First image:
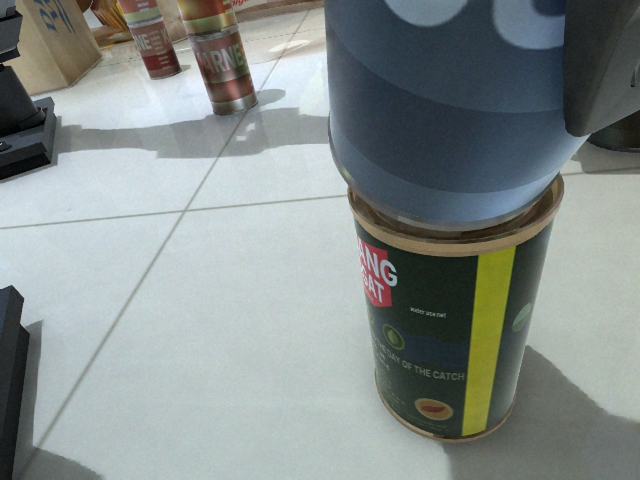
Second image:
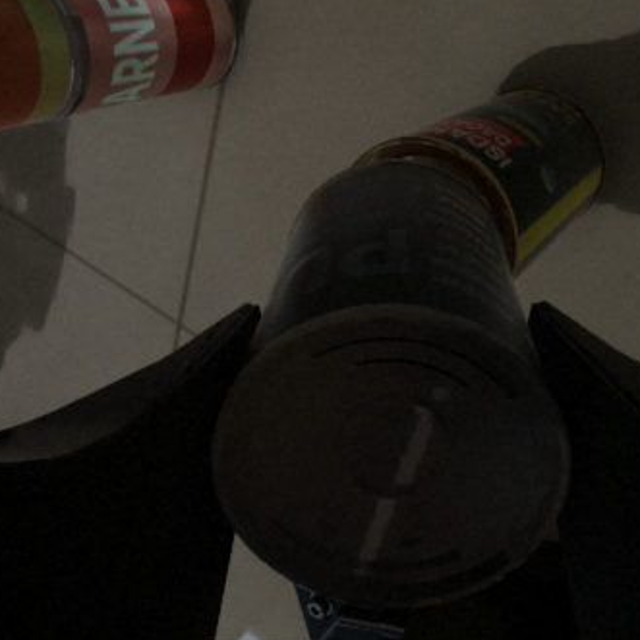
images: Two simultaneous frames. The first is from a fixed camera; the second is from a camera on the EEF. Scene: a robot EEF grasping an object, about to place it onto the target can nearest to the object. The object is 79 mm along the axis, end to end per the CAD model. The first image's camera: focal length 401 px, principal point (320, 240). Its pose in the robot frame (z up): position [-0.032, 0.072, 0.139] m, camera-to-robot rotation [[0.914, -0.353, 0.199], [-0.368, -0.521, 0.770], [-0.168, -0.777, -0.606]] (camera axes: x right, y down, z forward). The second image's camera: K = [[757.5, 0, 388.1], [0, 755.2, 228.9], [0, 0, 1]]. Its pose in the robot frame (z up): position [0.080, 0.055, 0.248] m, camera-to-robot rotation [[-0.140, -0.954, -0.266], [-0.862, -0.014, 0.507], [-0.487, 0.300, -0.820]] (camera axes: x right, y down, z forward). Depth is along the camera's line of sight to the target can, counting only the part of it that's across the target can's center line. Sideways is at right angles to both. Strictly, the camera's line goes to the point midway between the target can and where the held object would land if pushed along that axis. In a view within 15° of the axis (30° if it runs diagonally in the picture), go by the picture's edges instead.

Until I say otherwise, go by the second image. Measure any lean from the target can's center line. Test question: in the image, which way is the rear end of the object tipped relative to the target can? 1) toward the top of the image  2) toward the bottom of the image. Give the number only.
2
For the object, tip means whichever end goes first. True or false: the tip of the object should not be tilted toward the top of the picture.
True
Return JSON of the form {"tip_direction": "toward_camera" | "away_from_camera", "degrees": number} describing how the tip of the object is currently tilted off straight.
{"tip_direction": "away_from_camera", "degrees": 22}
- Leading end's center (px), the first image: (441, 130)
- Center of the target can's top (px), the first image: (447, 178)
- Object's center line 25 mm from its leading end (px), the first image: (471, 37)
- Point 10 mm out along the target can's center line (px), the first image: (448, 142)
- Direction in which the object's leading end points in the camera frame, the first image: [0.05, 0.42, 0.91]
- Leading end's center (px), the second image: (395, 263)
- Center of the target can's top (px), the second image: (419, 236)
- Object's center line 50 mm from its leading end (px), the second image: (391, 369)
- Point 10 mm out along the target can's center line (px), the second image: (401, 248)
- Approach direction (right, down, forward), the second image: [0.49, -0.30, 0.82]
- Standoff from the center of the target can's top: 14 mm
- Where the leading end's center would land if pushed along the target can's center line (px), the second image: (421, 245)
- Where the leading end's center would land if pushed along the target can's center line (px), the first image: (440, 181)
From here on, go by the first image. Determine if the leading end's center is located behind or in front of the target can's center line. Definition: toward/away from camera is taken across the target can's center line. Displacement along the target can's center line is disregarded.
In front
